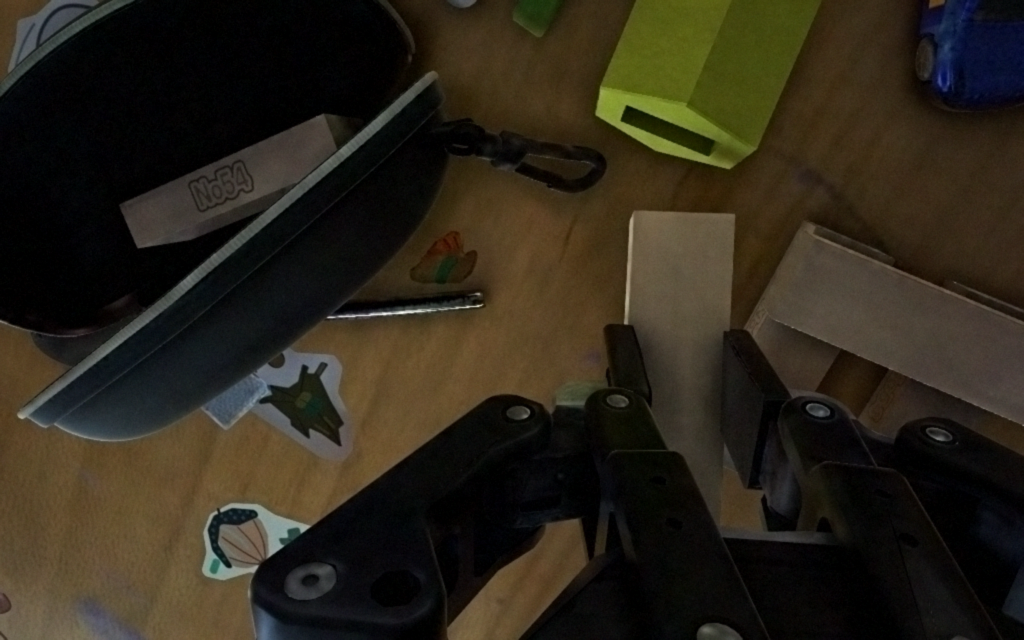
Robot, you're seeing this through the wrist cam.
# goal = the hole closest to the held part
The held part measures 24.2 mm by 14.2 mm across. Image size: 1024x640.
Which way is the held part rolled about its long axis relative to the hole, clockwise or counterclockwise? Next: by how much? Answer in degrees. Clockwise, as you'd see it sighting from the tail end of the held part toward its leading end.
3° counterclockwise

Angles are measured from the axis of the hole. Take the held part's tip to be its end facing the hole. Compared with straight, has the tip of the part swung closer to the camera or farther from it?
farther

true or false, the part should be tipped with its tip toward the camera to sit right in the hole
true

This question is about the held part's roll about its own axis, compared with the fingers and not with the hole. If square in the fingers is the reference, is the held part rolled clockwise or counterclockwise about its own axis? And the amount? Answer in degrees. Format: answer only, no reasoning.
4° counterclockwise

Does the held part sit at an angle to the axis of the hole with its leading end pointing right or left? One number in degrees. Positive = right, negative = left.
-20

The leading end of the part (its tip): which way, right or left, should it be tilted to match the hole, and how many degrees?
Right, 20°

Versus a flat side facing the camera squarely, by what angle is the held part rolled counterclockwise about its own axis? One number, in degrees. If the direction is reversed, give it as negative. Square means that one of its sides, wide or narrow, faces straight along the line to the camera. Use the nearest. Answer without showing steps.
-8

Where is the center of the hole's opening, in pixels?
[668, 131]

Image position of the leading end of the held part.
[680, 217]

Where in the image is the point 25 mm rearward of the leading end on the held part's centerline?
[674, 315]

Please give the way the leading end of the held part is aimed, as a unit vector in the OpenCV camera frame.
[0.06, -1.00, 0.03]

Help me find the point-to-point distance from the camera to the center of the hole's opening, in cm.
17.9 cm

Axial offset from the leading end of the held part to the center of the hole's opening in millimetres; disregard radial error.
18.6 mm

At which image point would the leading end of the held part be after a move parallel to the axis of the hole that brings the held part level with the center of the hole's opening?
[709, 148]

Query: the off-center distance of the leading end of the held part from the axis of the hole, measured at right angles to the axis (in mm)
11.0
